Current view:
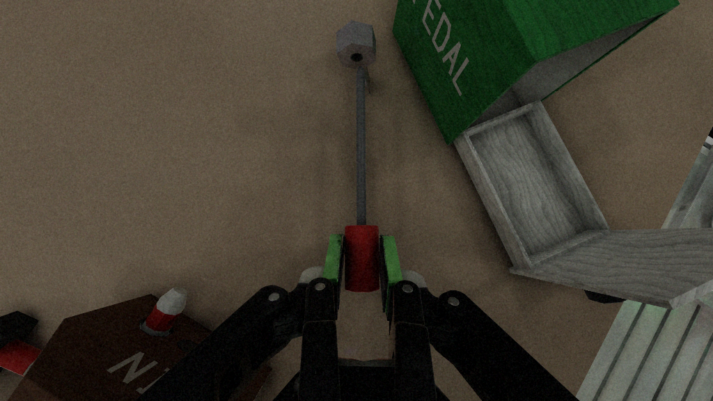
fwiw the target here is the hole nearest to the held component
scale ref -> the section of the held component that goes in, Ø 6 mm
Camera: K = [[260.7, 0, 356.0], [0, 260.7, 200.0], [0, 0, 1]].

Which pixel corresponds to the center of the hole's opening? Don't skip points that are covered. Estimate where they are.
[356, 57]

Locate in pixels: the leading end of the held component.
[360, 66]

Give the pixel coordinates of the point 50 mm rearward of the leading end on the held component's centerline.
[360, 137]

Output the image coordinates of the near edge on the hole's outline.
[356, 53]

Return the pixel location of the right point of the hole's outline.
[362, 57]

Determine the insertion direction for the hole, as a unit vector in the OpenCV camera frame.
[-0.01, -0.99, 0.14]

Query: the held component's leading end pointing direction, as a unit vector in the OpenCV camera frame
[0.00, -0.99, 0.15]

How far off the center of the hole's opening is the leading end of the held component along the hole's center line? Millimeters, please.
3 mm

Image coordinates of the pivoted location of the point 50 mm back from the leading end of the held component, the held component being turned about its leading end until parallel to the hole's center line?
[361, 137]

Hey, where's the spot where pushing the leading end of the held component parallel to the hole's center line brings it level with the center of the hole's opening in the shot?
[360, 62]

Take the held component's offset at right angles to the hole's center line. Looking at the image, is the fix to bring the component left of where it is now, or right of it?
The fix is to bring it left.

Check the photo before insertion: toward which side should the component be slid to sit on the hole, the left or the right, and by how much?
The left, 2 mm

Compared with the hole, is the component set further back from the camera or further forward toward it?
Further back
